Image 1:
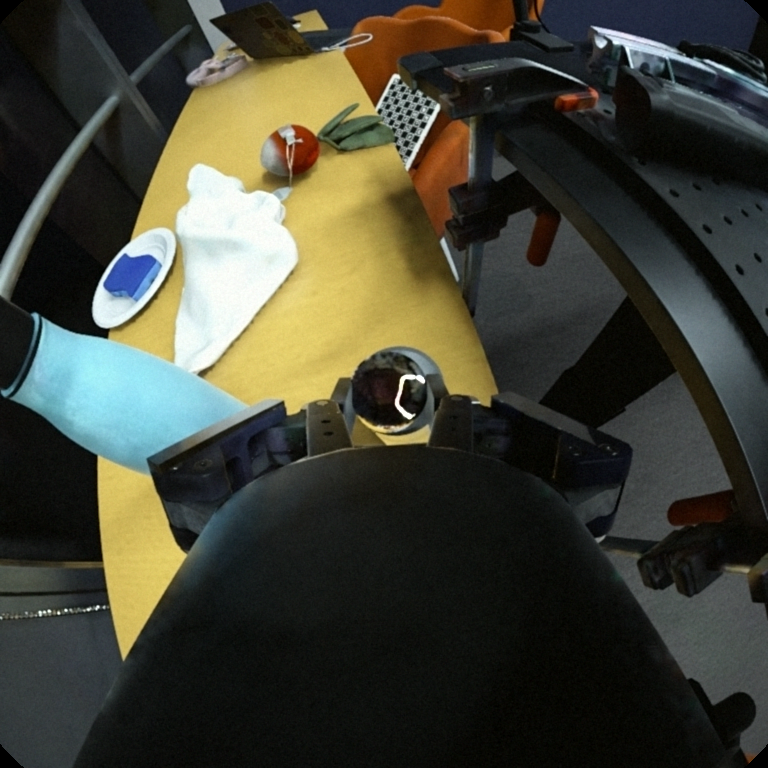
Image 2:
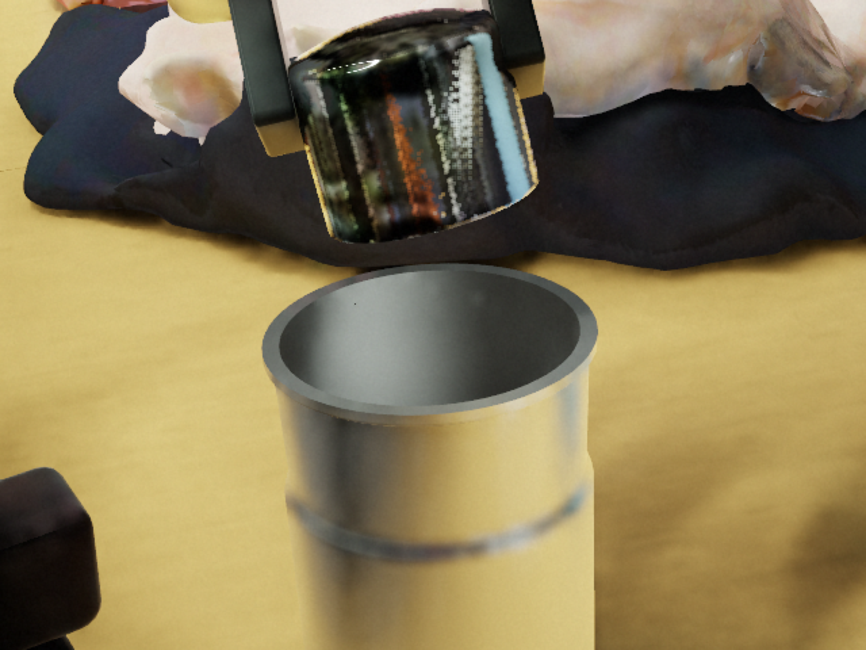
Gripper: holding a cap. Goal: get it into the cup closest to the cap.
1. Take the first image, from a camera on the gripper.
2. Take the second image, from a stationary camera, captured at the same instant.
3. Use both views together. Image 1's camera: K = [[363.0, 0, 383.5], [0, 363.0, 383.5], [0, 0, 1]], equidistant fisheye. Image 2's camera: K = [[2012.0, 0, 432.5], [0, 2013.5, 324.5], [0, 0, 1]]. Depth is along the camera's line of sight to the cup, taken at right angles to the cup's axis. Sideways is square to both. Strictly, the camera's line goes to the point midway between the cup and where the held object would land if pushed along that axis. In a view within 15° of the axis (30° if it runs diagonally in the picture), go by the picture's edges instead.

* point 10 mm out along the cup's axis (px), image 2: [426, 285]
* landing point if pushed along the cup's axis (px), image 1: [392, 408]
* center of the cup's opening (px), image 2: [429, 338]
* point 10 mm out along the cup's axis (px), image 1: [394, 384]
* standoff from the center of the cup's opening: 19 mm
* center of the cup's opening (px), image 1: [397, 389]
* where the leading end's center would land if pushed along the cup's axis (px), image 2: [441, 308]
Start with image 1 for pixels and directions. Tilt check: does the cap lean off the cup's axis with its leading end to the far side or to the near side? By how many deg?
14° to the far side
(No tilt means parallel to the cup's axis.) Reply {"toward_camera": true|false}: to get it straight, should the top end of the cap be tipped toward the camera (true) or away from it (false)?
{"toward_camera": false}
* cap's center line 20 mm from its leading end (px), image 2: [404, 96]
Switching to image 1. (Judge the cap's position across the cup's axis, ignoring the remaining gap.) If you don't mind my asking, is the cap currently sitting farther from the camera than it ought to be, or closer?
closer
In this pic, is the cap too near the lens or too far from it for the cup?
Too near
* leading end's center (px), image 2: [434, 207]
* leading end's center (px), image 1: [387, 398]
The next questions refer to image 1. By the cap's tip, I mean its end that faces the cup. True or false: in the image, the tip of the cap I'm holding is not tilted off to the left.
False
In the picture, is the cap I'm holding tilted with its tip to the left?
Yes
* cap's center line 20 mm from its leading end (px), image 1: [388, 393]
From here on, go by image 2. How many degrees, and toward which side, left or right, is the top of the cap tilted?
11 degrees, left
